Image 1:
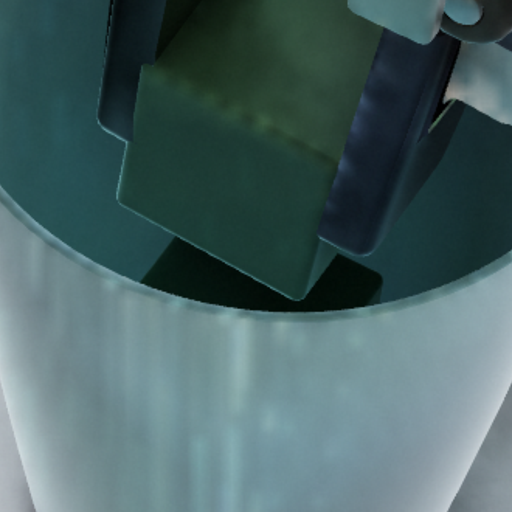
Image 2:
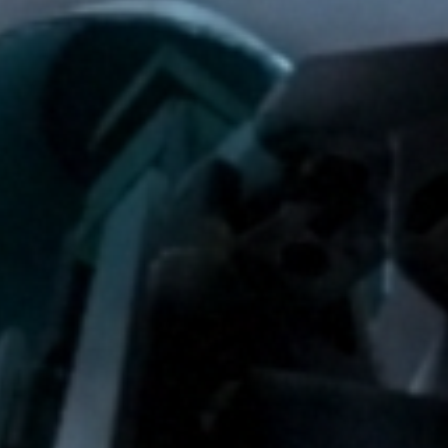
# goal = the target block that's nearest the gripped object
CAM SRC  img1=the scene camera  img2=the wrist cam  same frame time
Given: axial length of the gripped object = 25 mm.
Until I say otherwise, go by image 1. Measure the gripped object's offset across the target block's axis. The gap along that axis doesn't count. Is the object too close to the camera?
No.

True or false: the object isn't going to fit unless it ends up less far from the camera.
True

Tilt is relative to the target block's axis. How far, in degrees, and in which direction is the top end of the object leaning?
5° to the right

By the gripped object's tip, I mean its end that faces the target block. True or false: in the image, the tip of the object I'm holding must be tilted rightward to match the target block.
True

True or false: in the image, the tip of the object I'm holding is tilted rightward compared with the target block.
False
